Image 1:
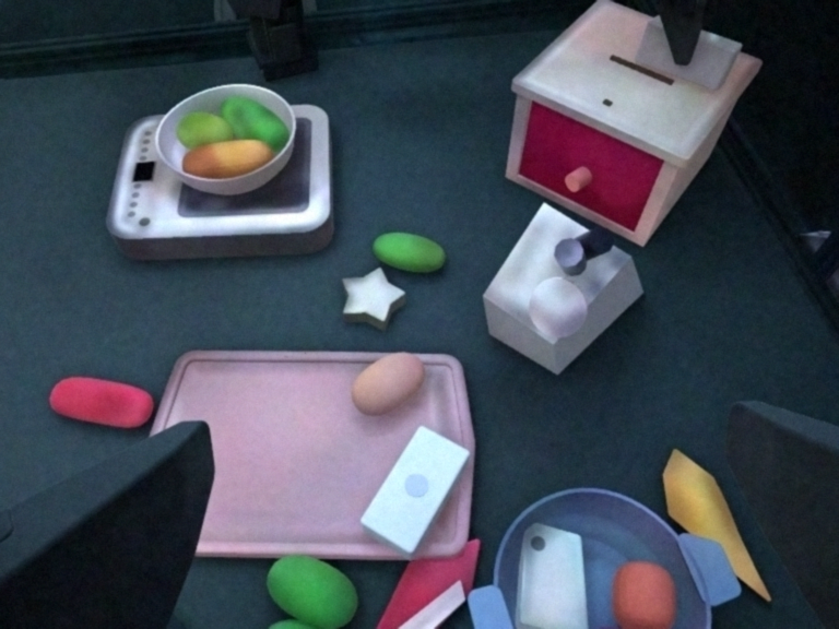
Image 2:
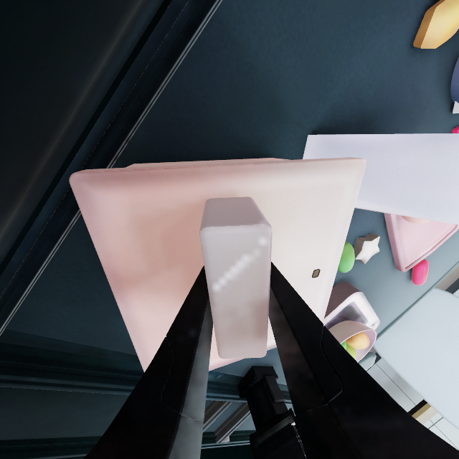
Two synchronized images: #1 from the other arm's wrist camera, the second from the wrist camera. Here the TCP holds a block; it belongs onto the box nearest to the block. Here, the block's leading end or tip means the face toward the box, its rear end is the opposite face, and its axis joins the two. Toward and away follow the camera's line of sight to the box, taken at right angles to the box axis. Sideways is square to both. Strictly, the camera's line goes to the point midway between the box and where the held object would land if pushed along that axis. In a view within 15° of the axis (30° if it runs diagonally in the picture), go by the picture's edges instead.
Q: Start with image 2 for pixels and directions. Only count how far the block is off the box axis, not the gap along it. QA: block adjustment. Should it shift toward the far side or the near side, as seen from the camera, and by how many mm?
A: Far side, 30.7 mm
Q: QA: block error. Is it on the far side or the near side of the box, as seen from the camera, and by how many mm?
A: Near side, 30.7 mm
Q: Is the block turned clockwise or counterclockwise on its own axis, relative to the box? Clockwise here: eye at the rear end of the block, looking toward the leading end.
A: Counterclockwise
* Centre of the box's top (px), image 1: (639, 70)
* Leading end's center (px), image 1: (678, 71)
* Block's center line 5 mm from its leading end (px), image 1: (681, 66)
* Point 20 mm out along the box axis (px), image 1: (646, 49)
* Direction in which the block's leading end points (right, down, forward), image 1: [-0.14, 0.72, 0.68]
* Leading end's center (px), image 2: (233, 259)
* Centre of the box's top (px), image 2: (249, 288)
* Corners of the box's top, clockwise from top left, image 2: (63, 172), (372, 157), (320, 332), (150, 392)
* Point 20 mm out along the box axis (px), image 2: (263, 312)
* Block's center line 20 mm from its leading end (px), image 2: (235, 285)
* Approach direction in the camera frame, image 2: [-0.30, -0.40, 0.87]
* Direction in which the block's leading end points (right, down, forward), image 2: [-0.04, -0.44, 0.90]
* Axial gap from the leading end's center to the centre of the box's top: 3.8 mm
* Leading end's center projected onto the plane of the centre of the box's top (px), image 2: (231, 255)
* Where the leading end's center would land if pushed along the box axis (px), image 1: (677, 75)
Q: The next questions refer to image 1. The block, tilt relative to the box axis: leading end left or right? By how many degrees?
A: Left, 2 degrees
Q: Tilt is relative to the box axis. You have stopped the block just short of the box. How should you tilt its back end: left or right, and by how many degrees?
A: Left, 2°
